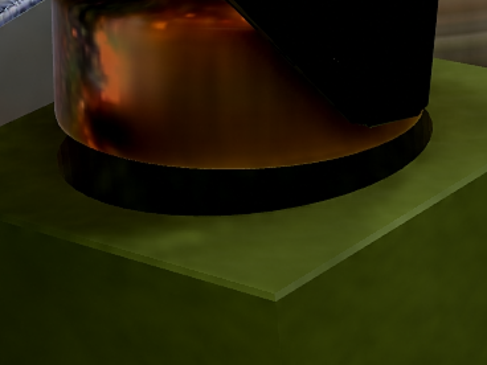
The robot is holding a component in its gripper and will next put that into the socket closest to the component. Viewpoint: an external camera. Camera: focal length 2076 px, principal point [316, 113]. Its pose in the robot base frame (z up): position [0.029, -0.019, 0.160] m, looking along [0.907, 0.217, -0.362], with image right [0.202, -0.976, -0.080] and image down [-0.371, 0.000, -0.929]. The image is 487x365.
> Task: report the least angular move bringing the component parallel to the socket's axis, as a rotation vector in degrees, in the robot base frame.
[-3, -4, 0]
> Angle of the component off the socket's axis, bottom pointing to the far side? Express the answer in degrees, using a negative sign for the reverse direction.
-2.5
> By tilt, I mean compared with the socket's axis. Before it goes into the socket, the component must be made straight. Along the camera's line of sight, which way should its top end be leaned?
Toward the camera
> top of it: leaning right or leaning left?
right
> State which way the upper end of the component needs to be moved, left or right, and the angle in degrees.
Left, 4.1 degrees
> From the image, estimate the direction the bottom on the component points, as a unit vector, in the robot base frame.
[-0.06, 0.06, -1.00]
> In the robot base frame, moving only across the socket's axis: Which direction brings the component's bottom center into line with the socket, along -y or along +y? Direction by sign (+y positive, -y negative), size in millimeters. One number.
-0.5
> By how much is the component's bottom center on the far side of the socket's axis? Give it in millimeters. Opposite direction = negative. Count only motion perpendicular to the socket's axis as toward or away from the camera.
1.2
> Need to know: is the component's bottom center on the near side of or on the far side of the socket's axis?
far side
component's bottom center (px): [240, 108]
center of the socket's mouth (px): [244, 137]
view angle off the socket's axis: 68.3°
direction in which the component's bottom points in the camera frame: [0.01, 0.95, 0.32]
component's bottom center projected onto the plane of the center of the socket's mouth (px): [242, 135]
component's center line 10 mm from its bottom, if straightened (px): [234, 47]
